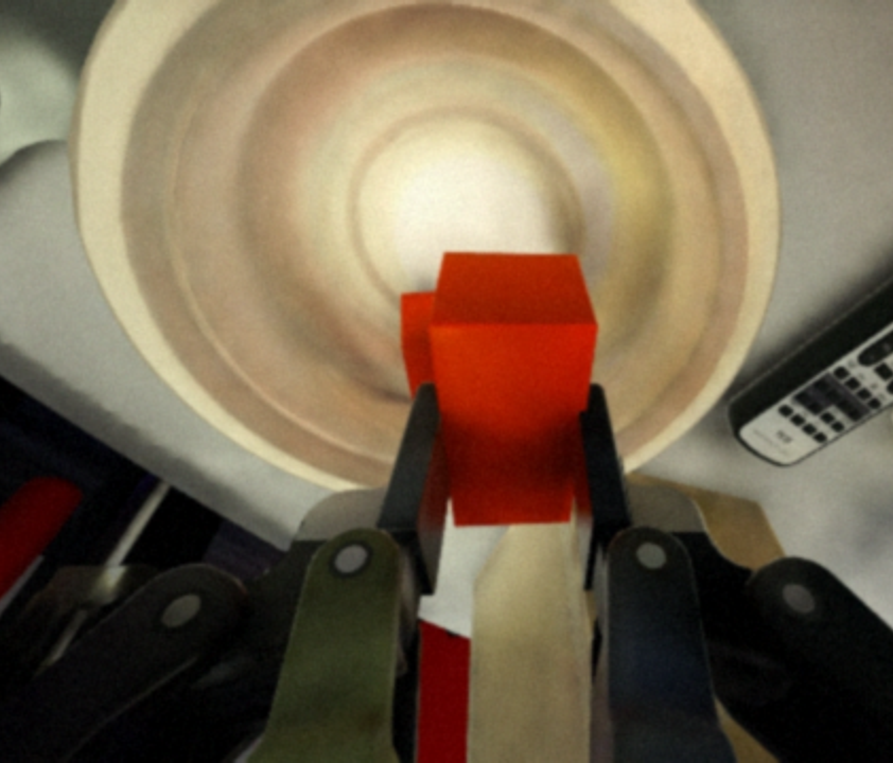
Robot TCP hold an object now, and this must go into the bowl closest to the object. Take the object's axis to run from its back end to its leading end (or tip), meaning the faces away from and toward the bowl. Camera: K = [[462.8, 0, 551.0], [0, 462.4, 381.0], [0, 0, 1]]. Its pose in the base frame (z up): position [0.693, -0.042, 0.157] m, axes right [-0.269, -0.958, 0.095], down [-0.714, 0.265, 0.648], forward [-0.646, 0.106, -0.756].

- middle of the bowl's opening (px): [466, 330]
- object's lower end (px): [511, 361]
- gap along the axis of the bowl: 2.0 mm
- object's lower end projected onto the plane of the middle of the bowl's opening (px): [510, 356]

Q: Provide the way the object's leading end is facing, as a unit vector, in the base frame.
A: [-0.02, -0.01, -1.00]

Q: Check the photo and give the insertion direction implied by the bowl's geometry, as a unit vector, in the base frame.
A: [0.00, 0.00, -1.00]

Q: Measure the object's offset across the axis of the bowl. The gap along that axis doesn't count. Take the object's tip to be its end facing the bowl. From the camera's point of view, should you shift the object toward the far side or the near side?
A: The near side

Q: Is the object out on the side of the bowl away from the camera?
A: Yes

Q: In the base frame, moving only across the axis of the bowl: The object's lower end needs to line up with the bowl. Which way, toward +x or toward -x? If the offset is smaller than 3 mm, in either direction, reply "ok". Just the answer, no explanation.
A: +x

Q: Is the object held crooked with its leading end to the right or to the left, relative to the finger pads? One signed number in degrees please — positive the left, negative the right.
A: 3

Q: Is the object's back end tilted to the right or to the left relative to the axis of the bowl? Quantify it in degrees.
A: left, 1°
